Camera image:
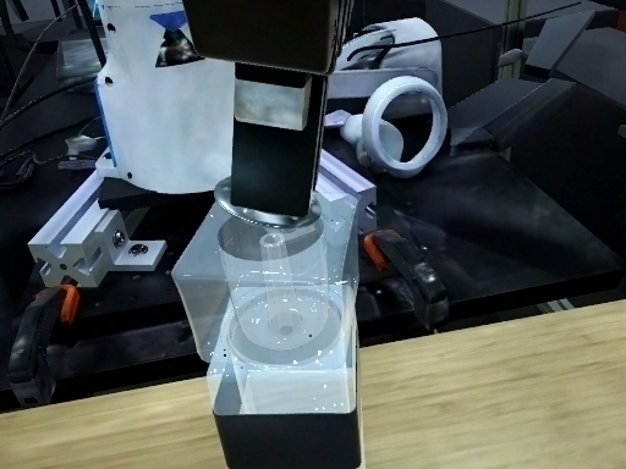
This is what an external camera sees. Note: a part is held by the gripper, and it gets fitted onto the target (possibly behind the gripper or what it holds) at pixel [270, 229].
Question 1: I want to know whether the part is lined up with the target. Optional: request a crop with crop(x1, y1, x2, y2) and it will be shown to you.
crop(110, 120, 410, 420)
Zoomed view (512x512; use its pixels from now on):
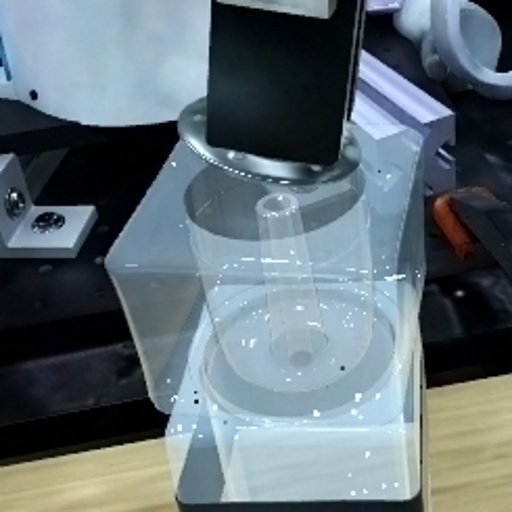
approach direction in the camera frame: [0.09, 0.84, 0.54]

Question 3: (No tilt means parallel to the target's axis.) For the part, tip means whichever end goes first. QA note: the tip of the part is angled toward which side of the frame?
Left

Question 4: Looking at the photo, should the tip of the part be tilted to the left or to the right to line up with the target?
To the right.
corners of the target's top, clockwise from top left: x=187, y=120, x=423, y=121, x=391, y=274, x=96, y=264
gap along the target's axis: 7.0 mm
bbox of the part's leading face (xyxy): [177, 96, 360, 189]
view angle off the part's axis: 63 degrees
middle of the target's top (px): x=274, y=186
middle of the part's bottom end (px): x=270, y=139
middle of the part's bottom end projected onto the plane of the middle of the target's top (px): x=275, y=173

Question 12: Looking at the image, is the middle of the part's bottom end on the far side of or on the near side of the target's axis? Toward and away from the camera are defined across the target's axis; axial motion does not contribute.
far side
